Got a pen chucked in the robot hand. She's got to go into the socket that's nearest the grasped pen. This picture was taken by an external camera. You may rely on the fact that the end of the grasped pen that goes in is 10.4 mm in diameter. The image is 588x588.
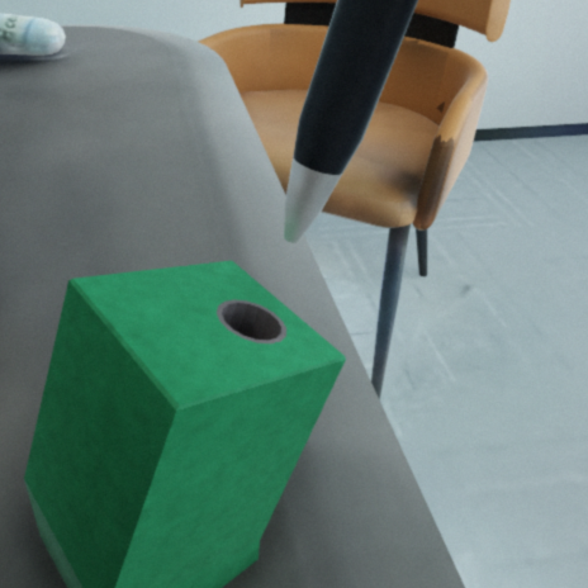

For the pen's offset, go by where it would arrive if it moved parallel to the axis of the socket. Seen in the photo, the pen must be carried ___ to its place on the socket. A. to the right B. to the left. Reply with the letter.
B

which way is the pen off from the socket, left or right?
right

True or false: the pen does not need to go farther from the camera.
False

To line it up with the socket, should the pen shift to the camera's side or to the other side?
the other side

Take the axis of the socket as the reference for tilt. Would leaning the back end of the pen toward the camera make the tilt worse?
Yes

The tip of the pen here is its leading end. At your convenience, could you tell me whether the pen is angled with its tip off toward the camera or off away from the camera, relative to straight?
Away

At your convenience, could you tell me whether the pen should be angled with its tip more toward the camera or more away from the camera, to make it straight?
Toward
